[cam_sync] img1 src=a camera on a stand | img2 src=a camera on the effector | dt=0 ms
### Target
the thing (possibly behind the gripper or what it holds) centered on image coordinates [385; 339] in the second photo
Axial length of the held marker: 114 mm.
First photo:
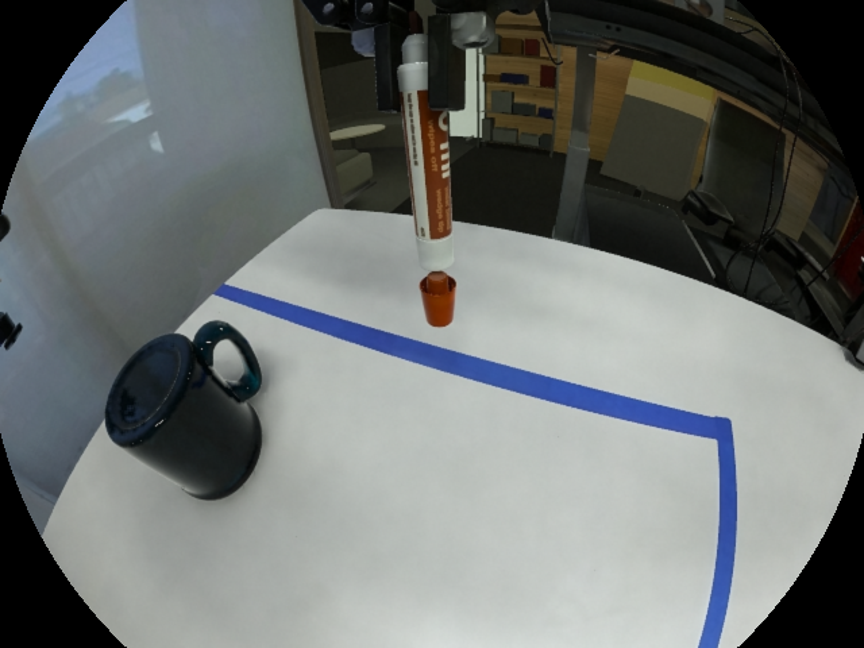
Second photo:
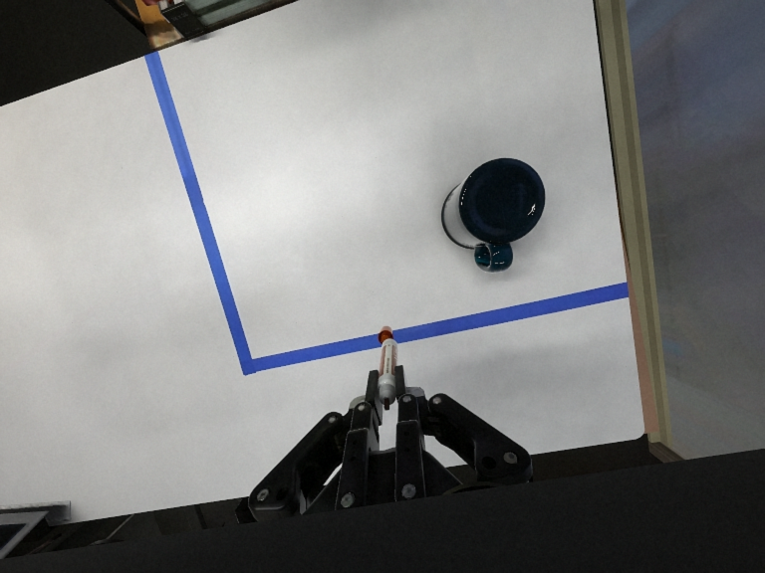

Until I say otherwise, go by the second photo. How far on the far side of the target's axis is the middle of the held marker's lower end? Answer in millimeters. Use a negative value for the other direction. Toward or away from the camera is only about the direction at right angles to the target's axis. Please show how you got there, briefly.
The second photo: leading end at (389, 346), target at (385, 339)
The first photo: leading end at (436, 261), target at (437, 275)
Let g be the gap along the axis, d the offset away from the second photo's camera, and s the offset to the right in the second photo
s ≈ 6.0 mm
In the second photo it looks 6.3 mm out along the axis: 0.35 g + 0.94 d - 0.03 s = 6.3
In the first photo it looks 7.0 mm out along the axis: 0.81 g + 0.43 d + 0.41 s = 7.0
Solving: g = 2.4 mm, d = 6.0 mm
Final answer: 6.0
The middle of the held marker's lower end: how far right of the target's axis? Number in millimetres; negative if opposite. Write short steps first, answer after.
Leading end at (389, 346), target at (385, 339)
Gap along the axis ≈ 2.4 mm
Pushed straight on, it lands at (389, 345)
Its miss has a component of 5.3 px right
Scale that way ≈ 0.88 px/mm
Offset = 5.3 / 0.88 = 6.0 mm
Final answer: 6.0
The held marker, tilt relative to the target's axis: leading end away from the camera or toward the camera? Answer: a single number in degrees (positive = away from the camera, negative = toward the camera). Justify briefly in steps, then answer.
If it were straight, the held marker would be seen about 22° from end-on
It's seen about 21° from end-on
Its tail end leans 22 - 21 = 1° toward the camera, so its leading end points away from the camera
Final answer: 1
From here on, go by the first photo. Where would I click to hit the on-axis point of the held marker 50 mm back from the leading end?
(428, 162)
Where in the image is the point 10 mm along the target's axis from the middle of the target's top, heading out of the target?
(436, 258)
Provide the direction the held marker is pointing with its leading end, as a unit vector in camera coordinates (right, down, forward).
[0.07, 0.71, 0.70]
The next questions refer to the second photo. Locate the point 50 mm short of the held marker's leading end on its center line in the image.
(388, 366)
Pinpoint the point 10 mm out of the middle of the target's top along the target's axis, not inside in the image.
(384, 342)
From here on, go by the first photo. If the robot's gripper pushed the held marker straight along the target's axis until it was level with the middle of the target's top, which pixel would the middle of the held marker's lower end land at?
(436, 265)
